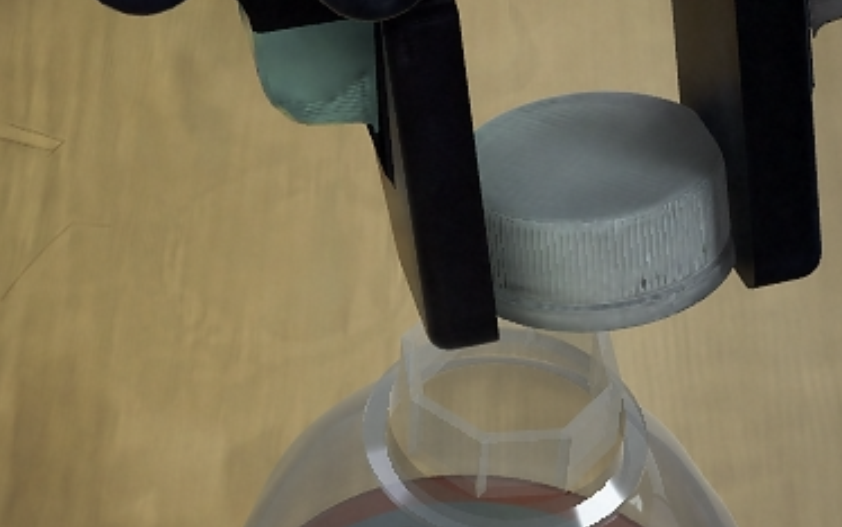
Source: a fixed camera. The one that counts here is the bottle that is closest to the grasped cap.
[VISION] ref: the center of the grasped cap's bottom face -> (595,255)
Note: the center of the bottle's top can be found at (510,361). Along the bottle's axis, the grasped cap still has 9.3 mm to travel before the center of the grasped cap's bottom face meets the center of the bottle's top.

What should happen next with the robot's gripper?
Swing the grasped cap's top 10.1° to the right and 11.0° toward the viewer, pivoting on its bottom. Move the grasped cap 7 mm to the left and 8 mm toward the viewer. Then slide it straight on.

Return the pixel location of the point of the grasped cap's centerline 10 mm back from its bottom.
(587,171)

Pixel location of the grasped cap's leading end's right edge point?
(738,249)

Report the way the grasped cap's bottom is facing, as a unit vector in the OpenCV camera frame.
[0.17, 0.85, 0.49]

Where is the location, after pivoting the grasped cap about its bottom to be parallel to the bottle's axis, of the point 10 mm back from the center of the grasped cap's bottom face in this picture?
(603,183)

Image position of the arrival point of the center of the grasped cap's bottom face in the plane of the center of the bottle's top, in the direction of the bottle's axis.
(587,318)
